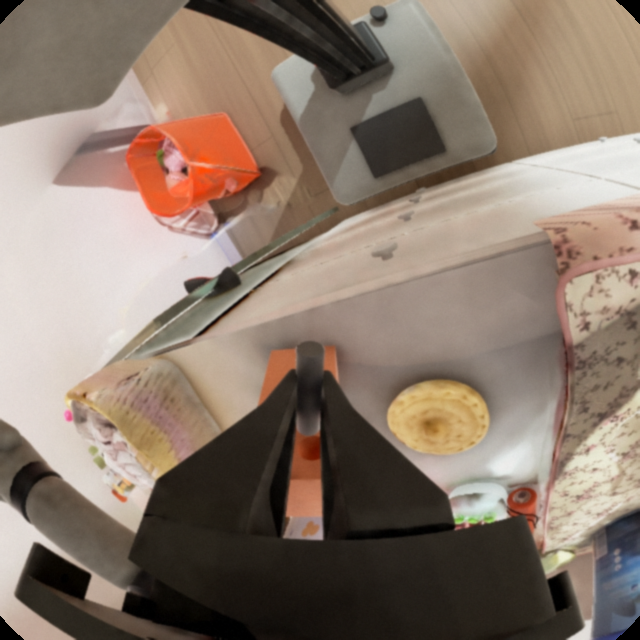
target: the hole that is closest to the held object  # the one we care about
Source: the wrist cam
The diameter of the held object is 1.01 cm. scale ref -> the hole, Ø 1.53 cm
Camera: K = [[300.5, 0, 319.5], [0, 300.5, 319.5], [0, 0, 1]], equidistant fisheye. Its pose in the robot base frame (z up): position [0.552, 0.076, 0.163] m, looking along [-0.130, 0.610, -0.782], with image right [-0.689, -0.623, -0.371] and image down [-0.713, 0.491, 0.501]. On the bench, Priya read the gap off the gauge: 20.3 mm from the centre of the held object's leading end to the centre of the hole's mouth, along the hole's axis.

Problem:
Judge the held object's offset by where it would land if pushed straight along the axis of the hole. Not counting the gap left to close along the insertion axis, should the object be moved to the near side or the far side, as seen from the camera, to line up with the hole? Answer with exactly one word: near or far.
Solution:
far

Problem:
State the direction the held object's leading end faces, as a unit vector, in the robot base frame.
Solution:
[-0.65, 0.76, 0.04]

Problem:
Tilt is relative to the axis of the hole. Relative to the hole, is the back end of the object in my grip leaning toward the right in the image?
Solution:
Yes

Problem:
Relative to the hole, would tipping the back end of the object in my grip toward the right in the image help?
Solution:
No

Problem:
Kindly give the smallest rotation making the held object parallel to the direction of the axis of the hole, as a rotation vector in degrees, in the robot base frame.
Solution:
[-2, -2, 9]

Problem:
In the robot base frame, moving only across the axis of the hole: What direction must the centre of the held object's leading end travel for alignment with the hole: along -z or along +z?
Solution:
-z

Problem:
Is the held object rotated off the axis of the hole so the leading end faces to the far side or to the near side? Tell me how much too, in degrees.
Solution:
3° to the far side

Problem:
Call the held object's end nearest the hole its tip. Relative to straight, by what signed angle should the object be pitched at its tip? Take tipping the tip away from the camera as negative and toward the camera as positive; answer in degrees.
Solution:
+3°

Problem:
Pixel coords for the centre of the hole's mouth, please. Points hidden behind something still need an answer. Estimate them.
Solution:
(312, 447)

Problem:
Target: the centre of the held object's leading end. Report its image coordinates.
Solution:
(308, 429)

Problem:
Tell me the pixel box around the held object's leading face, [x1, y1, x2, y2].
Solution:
[296, 420, 319, 438]

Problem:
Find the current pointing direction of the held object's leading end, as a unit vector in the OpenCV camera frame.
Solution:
[-0.04, 0.86, 0.52]

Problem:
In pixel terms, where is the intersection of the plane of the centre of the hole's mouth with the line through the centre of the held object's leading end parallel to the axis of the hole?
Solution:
(314, 454)
